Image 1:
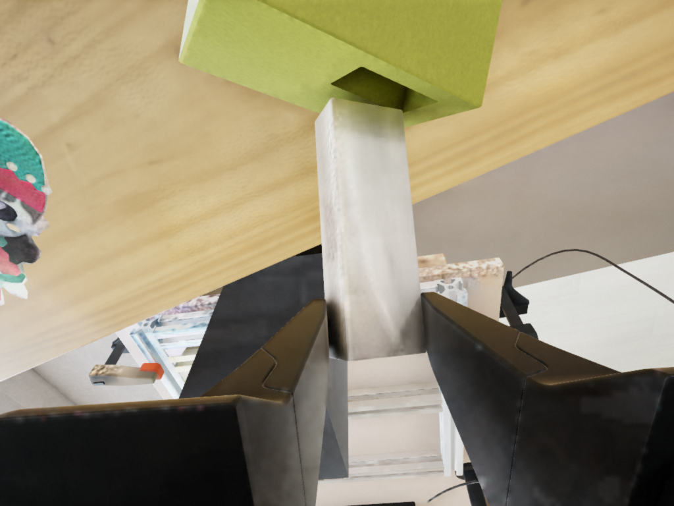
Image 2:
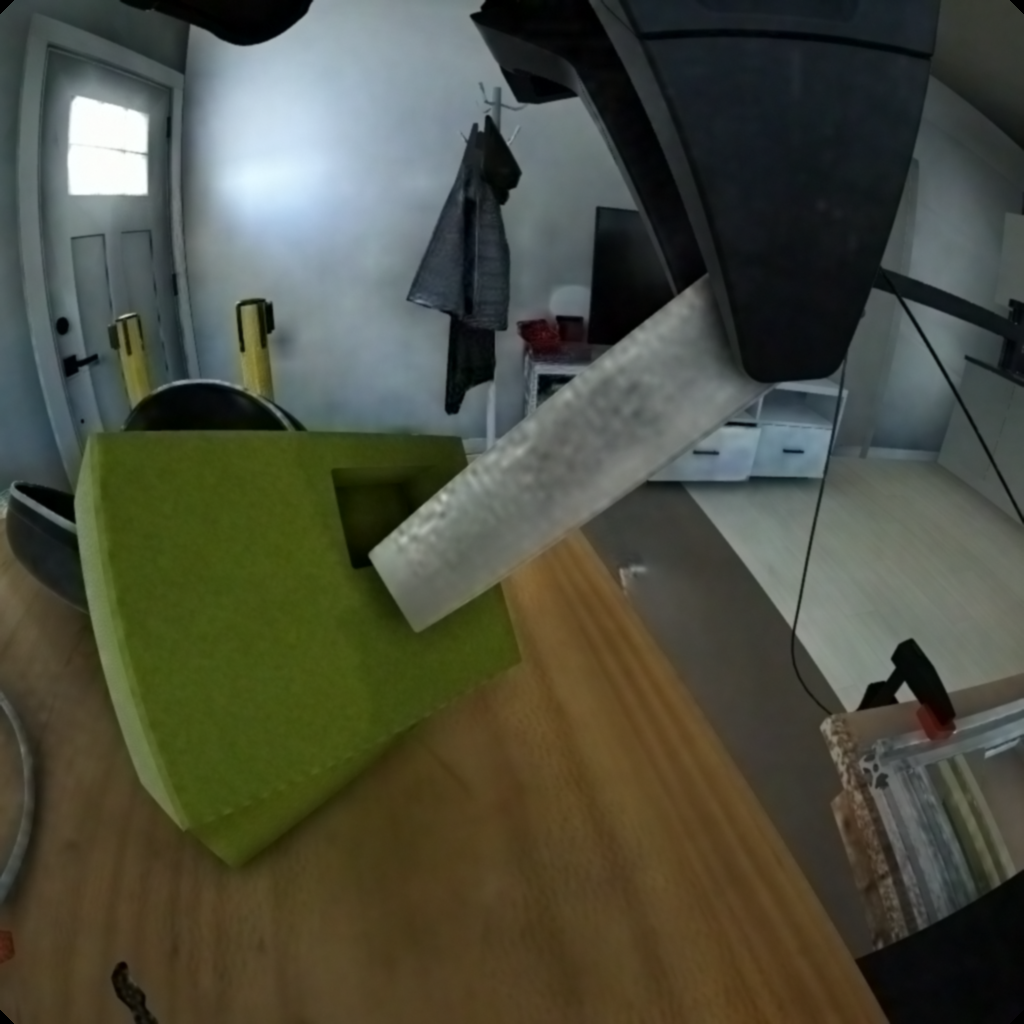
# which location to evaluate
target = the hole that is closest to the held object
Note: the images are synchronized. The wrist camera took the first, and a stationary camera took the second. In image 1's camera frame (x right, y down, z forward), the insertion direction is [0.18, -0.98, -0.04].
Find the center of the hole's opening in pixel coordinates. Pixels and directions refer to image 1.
(383, 92)

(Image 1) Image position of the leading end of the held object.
(357, 115)

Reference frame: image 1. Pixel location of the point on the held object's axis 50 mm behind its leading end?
(370, 270)

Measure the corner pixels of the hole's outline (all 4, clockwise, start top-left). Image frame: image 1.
(329, 84), (360, 65), (438, 101), (401, 113)

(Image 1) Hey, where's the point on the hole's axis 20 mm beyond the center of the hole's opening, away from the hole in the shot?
(371, 161)

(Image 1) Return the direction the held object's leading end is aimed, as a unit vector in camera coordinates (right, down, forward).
[-0.06, -0.98, 0.17]

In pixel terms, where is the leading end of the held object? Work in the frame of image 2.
(432, 574)

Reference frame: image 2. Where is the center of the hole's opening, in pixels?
(400, 511)

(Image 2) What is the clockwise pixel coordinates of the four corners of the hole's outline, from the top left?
(329, 468), (438, 465), (460, 546), (352, 569)

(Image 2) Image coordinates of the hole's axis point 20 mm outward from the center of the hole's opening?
(482, 477)

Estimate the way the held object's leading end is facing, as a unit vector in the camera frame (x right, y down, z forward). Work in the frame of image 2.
[-0.73, 0.54, 0.42]

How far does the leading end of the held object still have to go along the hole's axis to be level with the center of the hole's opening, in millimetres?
4.2 mm

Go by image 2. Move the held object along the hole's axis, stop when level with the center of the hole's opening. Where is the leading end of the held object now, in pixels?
(416, 578)

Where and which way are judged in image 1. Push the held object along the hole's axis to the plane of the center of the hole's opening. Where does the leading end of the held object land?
(360, 102)

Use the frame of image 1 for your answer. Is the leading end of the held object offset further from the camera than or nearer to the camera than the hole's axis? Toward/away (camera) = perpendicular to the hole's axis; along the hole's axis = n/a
Further

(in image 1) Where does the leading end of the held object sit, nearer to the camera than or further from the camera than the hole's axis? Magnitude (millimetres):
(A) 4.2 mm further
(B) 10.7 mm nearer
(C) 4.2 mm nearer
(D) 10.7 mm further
D

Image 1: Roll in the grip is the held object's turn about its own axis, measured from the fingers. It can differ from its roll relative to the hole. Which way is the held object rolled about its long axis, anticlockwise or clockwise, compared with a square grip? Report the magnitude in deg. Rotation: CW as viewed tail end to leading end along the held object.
Clockwise, 22.4°

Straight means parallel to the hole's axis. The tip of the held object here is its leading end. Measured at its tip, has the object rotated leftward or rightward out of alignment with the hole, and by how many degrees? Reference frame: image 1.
Leftward, 14.0°

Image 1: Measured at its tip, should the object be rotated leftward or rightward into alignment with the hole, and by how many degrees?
Rightward, 14.0°

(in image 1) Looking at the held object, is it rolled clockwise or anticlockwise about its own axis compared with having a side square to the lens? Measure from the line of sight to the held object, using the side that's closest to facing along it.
Clockwise

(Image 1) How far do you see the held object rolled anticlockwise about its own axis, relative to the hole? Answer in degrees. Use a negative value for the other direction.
7.4

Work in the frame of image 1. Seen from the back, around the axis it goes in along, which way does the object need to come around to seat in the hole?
Clockwise

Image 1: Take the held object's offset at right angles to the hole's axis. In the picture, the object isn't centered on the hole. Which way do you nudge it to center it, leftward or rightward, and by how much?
Rightward, 6.5 mm

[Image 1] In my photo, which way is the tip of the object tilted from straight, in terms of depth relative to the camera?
Away from the camera
